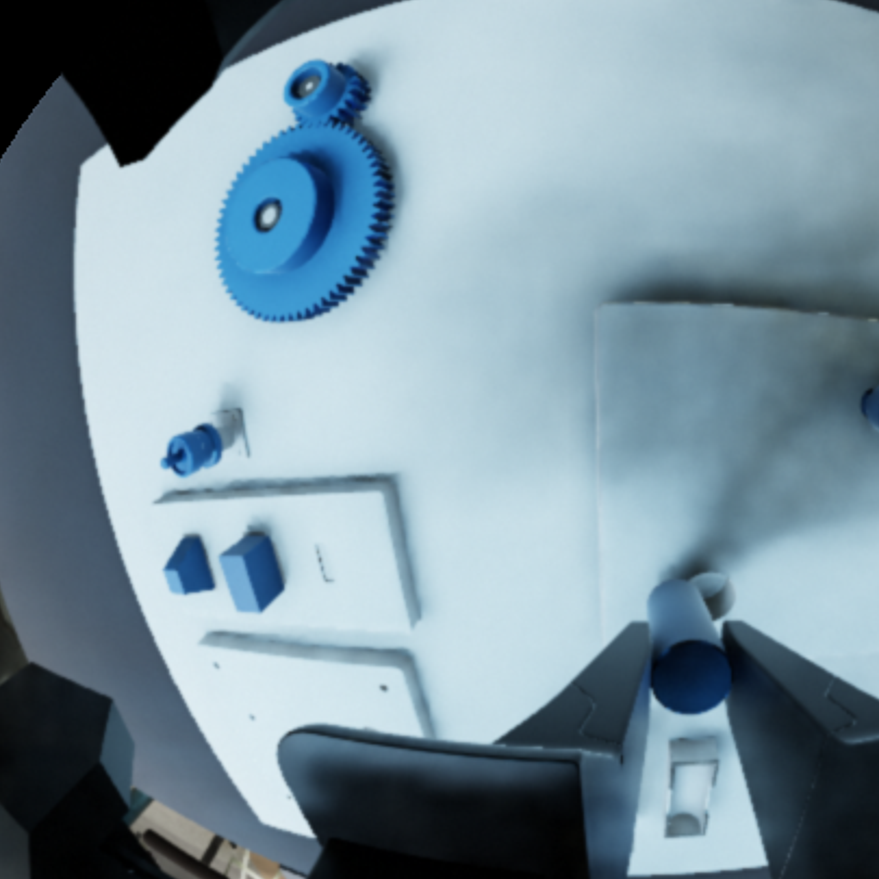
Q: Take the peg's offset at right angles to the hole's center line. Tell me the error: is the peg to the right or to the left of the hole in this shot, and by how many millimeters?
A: To the left, 9.7 millimeters
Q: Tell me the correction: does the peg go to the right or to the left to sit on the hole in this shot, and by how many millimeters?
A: To the right, 9.7 millimeters
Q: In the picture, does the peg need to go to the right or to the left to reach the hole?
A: It needs to go to the right.
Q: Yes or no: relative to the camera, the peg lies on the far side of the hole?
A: No
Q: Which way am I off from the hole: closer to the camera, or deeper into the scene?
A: Closer to the camera.
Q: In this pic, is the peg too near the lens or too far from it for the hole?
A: Too near
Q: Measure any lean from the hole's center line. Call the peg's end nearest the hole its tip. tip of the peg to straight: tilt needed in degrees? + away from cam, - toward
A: -15.1°
